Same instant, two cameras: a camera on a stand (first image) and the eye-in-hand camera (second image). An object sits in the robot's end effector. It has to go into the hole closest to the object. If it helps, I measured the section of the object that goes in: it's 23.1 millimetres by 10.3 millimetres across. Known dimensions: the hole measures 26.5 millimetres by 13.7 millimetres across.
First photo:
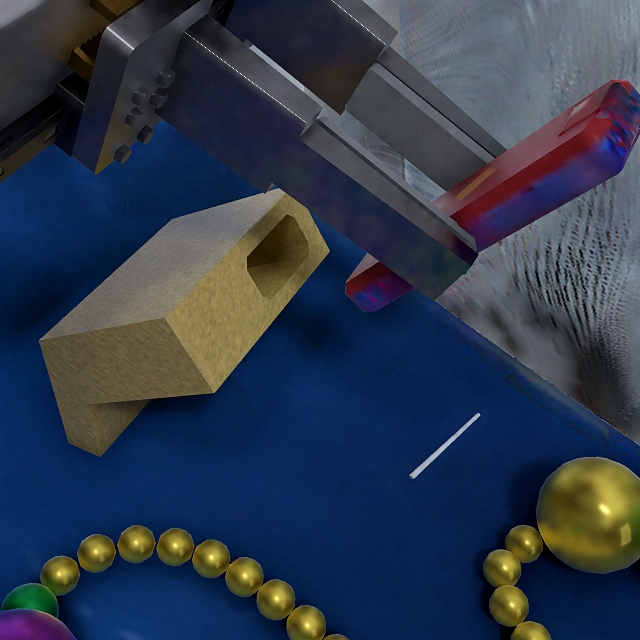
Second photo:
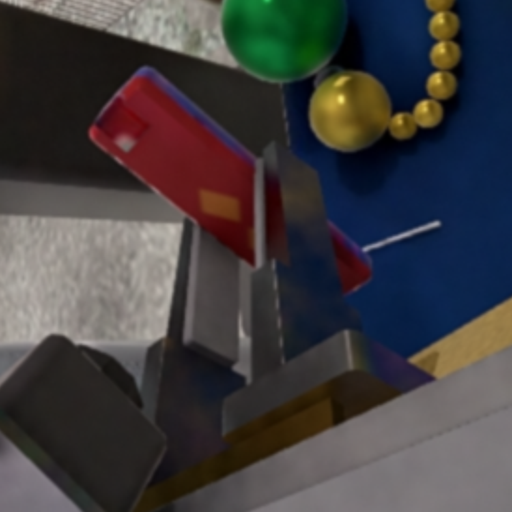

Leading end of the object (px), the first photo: [371, 277]
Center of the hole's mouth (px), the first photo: [279, 256]
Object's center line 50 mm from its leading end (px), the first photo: [509, 191]
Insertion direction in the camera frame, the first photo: [-0.77, 0.12, 0.62]
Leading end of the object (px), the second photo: [343, 289]
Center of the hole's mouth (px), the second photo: [397, 385]
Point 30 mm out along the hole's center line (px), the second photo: [316, 300]
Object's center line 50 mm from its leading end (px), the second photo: [207, 176]
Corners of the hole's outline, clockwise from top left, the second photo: [368, 389], [441, 347], [432, 379], [355, 421]
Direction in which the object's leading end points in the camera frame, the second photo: [0.75, 0.61, 0.27]
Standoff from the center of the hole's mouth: 25.9 mm
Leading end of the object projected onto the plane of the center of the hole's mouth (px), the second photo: [410, 358]
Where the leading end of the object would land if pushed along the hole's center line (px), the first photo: [295, 291]
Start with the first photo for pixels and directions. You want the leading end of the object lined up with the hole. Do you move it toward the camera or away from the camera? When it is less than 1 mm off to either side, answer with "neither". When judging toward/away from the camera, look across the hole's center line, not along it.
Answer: Toward
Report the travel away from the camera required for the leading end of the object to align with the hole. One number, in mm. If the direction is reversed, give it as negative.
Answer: -3.6
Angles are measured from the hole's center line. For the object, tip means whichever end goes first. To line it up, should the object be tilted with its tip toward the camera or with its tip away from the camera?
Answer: Tilt it 14° with its tip toward the camera.
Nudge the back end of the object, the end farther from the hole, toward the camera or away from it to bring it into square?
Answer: Away from it
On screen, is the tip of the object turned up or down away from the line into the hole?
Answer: down
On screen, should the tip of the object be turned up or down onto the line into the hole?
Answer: up
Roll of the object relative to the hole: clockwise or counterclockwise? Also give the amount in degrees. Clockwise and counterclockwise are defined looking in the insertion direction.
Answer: Counterclockwise, 3°
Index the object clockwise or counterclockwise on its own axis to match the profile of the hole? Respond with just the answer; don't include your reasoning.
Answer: Clockwise
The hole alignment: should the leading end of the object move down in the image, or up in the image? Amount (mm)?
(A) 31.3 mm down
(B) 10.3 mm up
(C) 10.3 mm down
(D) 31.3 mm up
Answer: B
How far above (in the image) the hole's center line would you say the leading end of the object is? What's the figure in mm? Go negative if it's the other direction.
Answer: -10.3
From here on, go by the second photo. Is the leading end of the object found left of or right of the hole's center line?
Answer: Right
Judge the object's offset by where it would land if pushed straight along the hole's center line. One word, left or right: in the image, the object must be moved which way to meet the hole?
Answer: left
